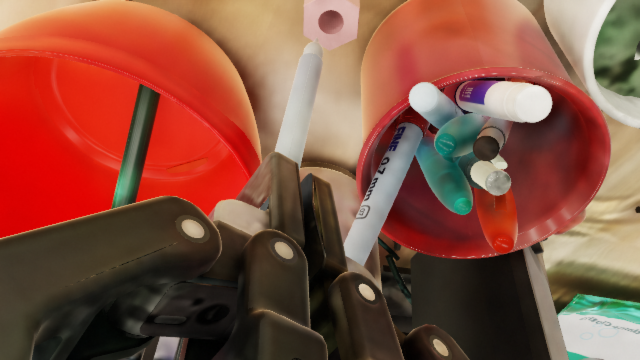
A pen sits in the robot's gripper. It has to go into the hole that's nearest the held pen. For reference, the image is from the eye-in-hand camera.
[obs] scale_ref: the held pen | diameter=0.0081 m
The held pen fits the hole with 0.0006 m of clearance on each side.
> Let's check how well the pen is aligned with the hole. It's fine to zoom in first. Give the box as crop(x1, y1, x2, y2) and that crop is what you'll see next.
crop(280, 0, 380, 100)
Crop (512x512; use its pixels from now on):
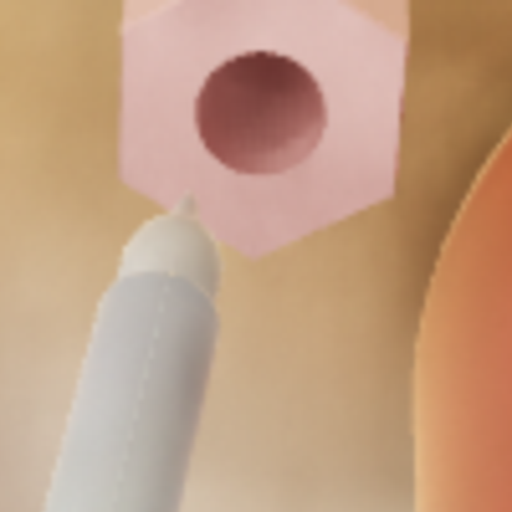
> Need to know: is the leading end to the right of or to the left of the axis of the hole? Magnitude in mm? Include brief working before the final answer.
Leading end at (190, 193), hole at (260, 114)
Gap along the axis ≈ 9.1 mm
Pushed straight in, it lands at (196, 133)
Its miss has a component of 63.3 px to the left
Scale that way ≈ 14.14 px/mm
Offset = 63.3 / 14.14 = 4.5 mm
So: left, 4.5 mm
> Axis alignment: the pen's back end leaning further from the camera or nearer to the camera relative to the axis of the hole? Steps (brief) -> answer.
Leading end at (190, 193)
30 mm back along its center line: (118, 484)
If it were straight, that would be at (170, 422)
The difference has a component of 70.5 px further from the camera
At about 14.12 px/mm, that's 70.5 / 14.12 = 5.0 mm
Its back end leans asin(5.0 / 30) = 10° that way, so its leading end points nearer to the camera
So: further
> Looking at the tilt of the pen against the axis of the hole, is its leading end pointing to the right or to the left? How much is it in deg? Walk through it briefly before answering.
Leading end at (190, 193)
30 mm back along its center line: (118, 484)
If it were straight, that would be at (170, 422)
The difference has a component of 48.9 px to the left
At about 16.4 px/mm, that's 48.9 / 16.4 = 3.0 mm
Its back end leans asin(3.0 / 30) = 6° that way, so its leading end points to the right
So: right, 6°
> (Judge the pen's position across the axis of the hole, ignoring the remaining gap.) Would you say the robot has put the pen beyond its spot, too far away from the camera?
Yes
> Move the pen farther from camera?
No
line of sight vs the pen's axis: 37°
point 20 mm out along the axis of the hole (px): (254, 249)
